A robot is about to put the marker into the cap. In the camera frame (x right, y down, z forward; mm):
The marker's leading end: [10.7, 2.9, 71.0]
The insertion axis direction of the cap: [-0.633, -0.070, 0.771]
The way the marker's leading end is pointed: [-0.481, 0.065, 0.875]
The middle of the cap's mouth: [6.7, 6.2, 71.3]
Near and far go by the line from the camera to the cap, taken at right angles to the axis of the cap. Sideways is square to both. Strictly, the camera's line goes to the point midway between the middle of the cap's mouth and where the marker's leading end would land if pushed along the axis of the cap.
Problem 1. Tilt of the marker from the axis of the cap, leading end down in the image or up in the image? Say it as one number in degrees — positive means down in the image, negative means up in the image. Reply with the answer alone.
6

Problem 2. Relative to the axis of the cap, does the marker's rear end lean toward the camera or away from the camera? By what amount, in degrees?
12° toward

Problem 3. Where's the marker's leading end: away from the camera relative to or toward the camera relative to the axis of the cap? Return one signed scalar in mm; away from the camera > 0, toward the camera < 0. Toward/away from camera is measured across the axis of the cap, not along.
2.4

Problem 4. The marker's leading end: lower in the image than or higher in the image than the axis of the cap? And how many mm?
3.9 mm higher
